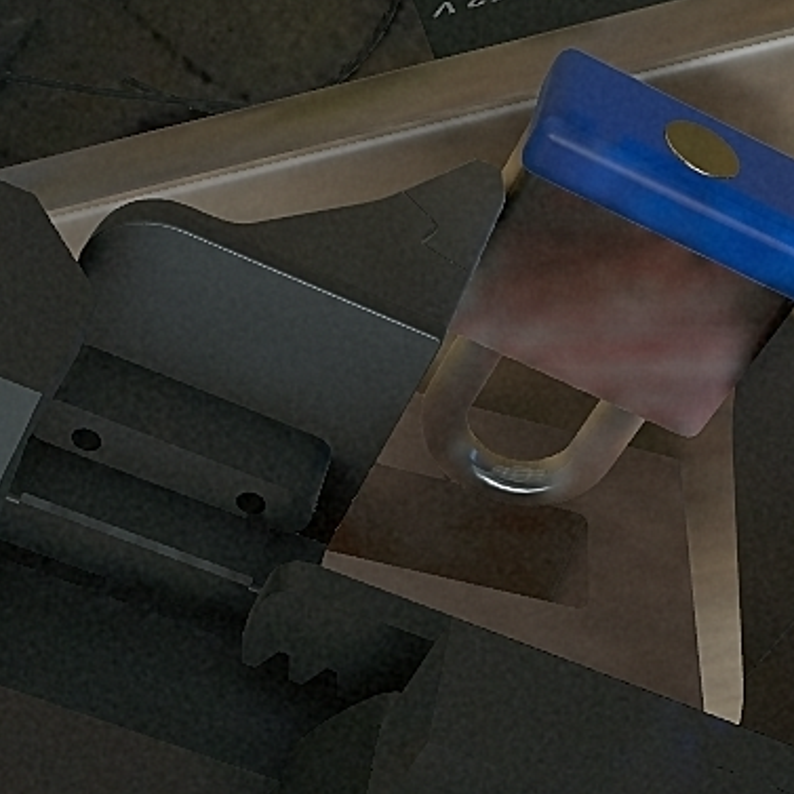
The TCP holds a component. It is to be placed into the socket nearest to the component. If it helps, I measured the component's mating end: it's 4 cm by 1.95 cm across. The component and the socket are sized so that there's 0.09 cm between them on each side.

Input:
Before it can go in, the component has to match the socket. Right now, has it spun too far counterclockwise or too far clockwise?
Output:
clockwise

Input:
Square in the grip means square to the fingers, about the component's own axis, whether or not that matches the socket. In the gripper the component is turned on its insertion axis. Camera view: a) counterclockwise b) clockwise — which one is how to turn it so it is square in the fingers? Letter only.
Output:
a

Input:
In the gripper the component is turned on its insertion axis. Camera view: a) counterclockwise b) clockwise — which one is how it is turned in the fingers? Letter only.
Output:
b

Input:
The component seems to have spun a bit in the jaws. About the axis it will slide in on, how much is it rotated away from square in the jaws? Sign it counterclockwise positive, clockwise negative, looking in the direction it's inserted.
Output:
-2°

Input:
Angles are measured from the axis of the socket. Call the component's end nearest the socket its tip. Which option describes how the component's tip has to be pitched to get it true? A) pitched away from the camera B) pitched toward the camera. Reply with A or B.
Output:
B

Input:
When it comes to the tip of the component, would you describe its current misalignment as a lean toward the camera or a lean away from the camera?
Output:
Away

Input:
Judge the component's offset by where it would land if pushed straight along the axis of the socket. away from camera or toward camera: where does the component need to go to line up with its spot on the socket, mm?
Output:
toward camera, 4.9 mm

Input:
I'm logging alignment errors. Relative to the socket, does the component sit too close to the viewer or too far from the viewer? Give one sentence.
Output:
It sits too far from the viewer.

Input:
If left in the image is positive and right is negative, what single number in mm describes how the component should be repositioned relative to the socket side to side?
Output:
+0.7 mm

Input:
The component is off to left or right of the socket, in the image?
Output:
Right

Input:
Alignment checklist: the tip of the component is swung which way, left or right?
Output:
left
